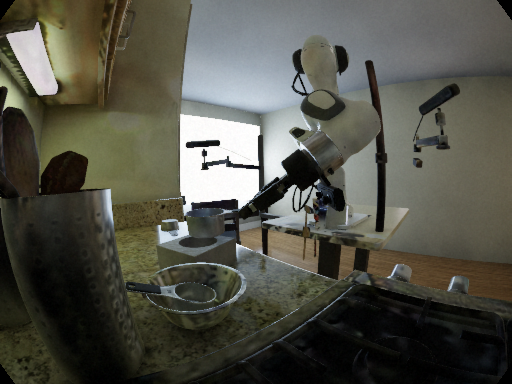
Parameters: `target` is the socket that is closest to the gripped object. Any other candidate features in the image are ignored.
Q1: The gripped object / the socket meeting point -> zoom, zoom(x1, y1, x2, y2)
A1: zoom(160, 170, 260, 270)
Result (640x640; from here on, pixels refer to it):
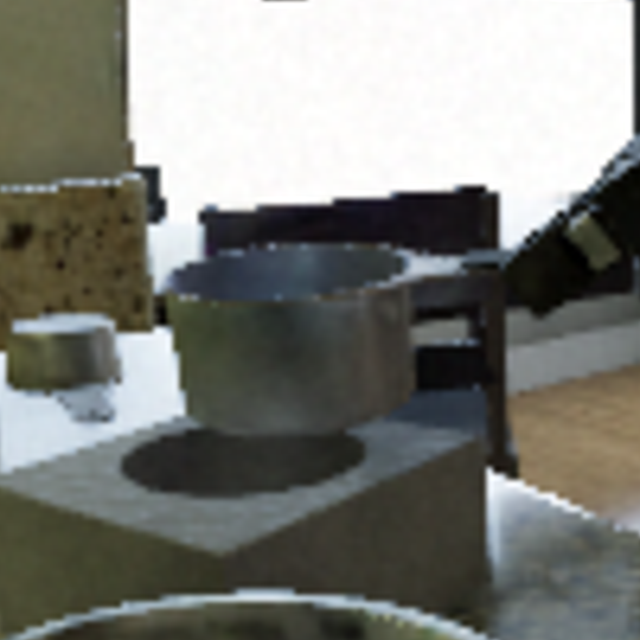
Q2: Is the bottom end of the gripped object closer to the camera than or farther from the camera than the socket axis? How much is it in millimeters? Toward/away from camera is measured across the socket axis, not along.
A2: Can't tell exactly from this view: probably between 1 mm farther and 32 mm farther. A closer look or another angle would help.
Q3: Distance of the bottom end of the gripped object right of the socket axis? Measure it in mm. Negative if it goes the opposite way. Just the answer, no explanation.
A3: +21
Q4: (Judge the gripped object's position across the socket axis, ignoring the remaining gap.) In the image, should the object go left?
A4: Yes
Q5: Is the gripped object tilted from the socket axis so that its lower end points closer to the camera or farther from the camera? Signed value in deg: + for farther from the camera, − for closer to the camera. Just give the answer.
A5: +2.9
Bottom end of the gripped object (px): [299, 400]
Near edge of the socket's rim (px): [243, 496]
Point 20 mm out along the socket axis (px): [238, 398]
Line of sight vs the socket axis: 73.0°
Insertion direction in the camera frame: [0.03, 1.00, 0.08]
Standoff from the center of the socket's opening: 14 mm
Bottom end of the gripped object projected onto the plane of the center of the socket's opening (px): [301, 438]
